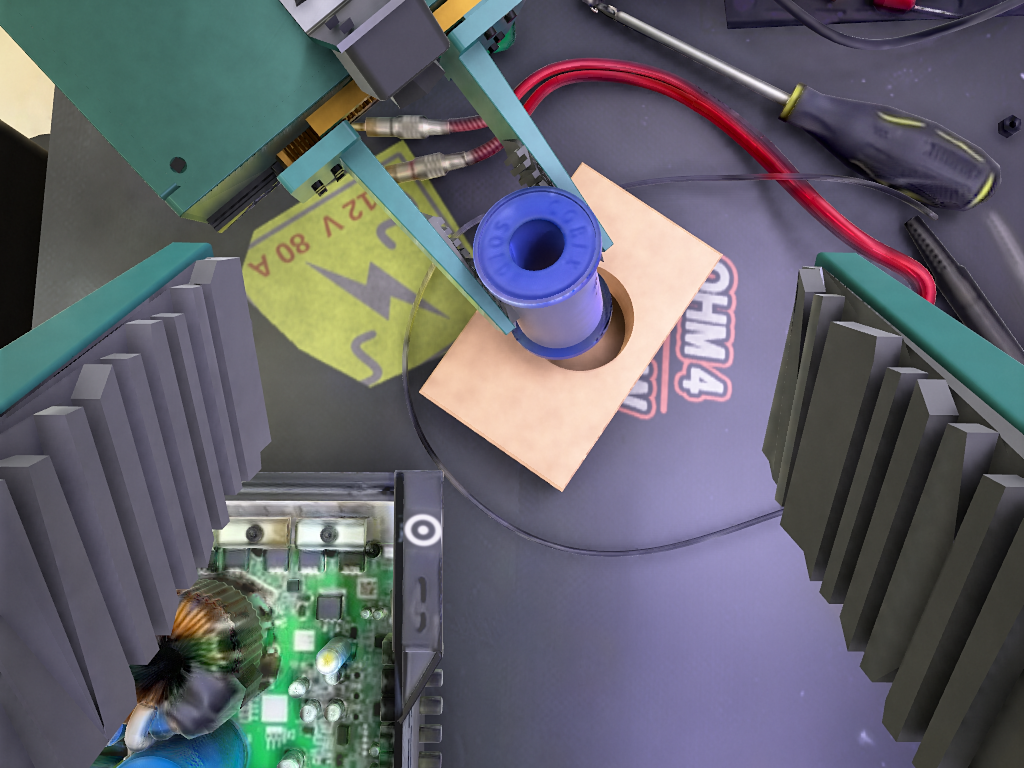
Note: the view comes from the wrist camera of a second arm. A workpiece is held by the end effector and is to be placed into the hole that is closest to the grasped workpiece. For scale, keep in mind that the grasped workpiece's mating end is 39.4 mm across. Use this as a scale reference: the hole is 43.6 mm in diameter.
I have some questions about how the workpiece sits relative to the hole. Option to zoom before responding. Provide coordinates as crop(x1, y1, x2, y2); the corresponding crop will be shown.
crop(410, 200, 700, 490)
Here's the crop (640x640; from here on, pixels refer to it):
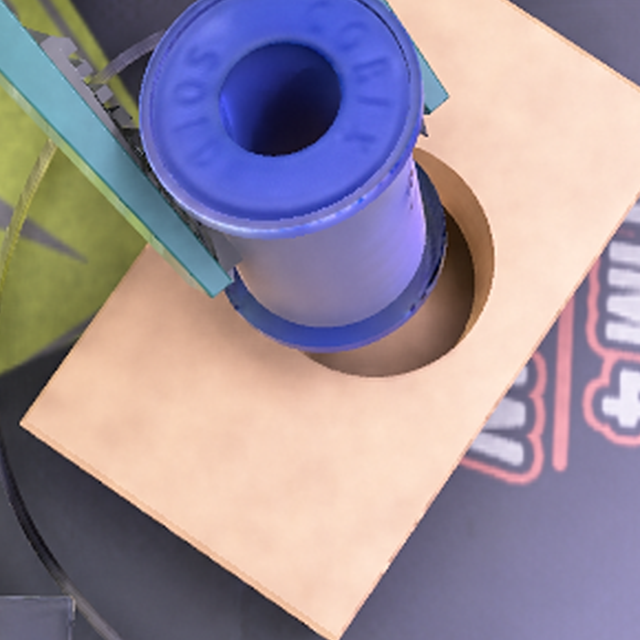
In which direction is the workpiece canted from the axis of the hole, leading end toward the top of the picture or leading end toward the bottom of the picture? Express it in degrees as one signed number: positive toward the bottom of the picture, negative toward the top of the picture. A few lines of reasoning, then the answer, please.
Leading end at [329, 241]
50 mm back along its center line: [284, 108]
If it were straight, that would be at [352, 162]
The difference has a component of 57.5 px toward the top of the picture
At about 7.03 px/mm, that's 57.5 / 7.03 = 8.2 mm
Its rear end leans asin(8.2 / 50) = 9° that way, so its leading end points toward the bottom of the picture
Final answer: 9
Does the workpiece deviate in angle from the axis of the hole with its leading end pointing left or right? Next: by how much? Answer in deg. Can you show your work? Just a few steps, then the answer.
Leading end at [329, 241]
50 mm back along its center line: [284, 108]
If it were straight, that would be at [352, 162]
The difference has a component of 66.8 px left
At about 7.22 px/mm, that's 66.8 / 7.22 = 9.3 mm
Its rear end leans asin(9.3 / 50) = 11° that way, so its leading end points right
Final answer: right, 11°
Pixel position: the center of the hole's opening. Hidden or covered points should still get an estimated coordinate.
[373, 257]
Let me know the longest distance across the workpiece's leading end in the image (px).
233 px
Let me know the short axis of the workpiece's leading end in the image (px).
214 px
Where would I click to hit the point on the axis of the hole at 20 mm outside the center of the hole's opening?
[384, 232]
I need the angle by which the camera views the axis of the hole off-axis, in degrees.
13°
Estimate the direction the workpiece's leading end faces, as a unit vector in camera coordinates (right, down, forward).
[0.19, 0.27, 0.94]
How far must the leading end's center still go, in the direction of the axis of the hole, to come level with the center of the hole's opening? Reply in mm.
Unclear when looking along the axis: roughly 0 to 26 mm. A look from the side would settle it.
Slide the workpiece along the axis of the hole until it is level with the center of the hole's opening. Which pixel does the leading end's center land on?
[323, 261]
